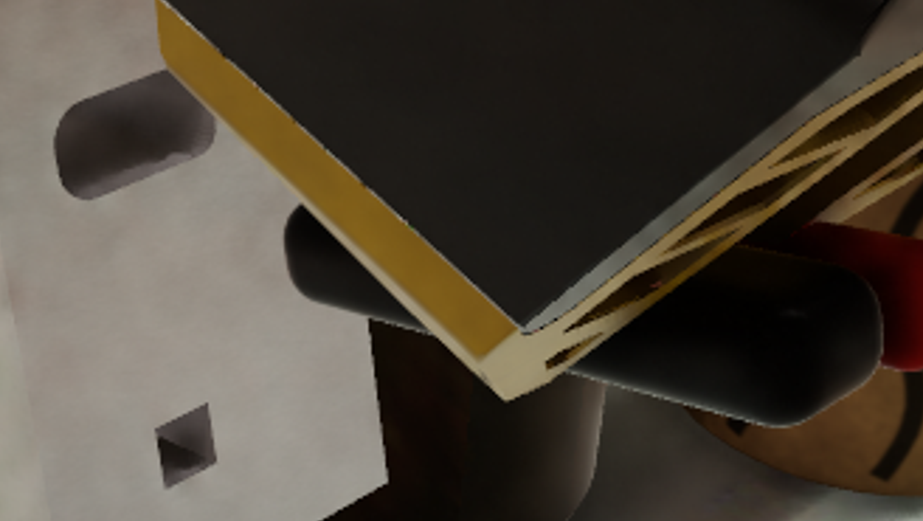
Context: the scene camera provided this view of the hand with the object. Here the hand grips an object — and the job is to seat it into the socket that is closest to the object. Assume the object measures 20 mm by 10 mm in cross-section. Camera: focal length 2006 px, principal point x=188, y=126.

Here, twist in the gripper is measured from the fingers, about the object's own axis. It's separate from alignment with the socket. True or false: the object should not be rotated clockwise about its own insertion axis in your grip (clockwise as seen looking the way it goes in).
False

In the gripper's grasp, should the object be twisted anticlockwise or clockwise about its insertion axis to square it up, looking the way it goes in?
Clockwise

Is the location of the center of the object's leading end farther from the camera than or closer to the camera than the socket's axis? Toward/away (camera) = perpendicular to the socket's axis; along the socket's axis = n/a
Farther

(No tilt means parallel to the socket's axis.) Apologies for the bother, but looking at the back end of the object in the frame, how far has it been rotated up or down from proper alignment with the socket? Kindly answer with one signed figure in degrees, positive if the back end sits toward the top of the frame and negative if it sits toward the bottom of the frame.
+3°

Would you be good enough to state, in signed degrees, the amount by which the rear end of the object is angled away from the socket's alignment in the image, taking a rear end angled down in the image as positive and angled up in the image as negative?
-3°

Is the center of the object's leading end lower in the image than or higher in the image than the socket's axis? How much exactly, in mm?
Lower, 2.9 mm

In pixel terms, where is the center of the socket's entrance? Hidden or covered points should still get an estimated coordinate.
x=136, y=131

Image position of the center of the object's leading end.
x=348, y=221

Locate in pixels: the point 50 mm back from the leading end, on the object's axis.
x=826, y=328

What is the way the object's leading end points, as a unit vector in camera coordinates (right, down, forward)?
[-0.64, -0.12, 0.76]

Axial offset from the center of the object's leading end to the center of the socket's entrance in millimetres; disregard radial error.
31.7 mm

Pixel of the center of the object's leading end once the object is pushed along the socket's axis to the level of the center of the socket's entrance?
x=138, y=160

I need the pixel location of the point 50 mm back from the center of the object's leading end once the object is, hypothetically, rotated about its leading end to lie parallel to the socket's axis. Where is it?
x=820, y=357

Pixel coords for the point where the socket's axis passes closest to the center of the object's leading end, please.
x=347, y=188
